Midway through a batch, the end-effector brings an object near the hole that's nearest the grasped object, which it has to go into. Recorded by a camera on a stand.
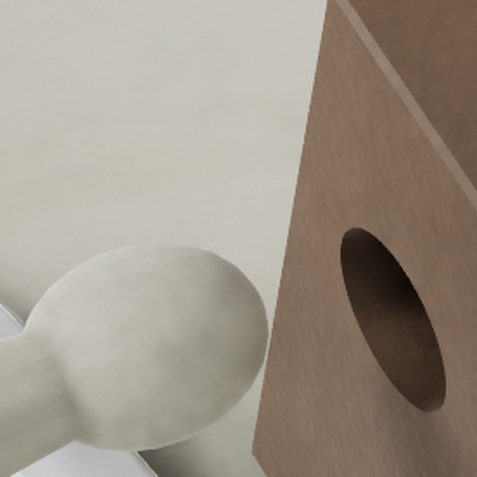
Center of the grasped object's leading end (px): (257, 298)
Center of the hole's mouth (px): (392, 320)
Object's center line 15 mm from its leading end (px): (74, 376)
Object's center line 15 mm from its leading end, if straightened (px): (73, 375)
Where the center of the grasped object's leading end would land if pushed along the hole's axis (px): (362, 255)

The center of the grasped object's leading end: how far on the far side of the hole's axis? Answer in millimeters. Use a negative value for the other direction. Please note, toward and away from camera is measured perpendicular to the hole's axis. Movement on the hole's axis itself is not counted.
0.2

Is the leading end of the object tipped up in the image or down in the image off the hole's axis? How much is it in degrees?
0°

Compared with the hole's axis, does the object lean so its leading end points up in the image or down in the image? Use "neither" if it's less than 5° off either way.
neither
